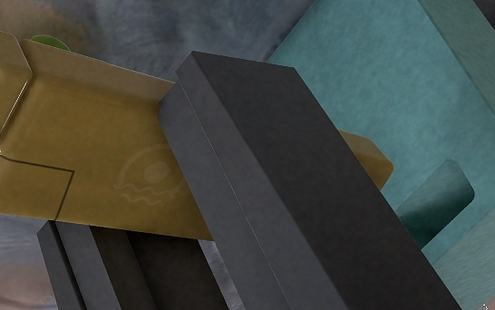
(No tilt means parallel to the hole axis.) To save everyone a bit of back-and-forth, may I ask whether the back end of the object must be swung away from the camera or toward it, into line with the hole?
Away

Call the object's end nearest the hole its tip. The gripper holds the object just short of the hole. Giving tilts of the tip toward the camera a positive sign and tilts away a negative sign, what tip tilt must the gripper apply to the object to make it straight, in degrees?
+2°

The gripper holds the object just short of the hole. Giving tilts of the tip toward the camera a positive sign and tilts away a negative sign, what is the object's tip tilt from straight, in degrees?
-2°

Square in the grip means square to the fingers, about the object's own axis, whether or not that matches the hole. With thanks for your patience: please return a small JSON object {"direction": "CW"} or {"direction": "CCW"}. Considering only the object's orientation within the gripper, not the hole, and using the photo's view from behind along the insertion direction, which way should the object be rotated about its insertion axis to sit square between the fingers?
{"direction": "CW"}

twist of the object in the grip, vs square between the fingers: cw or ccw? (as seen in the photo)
ccw

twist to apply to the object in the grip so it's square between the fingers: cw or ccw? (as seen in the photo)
cw

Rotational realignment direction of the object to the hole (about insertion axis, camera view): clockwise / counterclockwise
clockwise

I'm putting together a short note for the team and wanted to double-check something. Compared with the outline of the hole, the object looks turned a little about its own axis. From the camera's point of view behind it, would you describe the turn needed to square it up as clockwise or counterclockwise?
Clockwise

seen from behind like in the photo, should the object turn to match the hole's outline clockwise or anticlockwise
clockwise
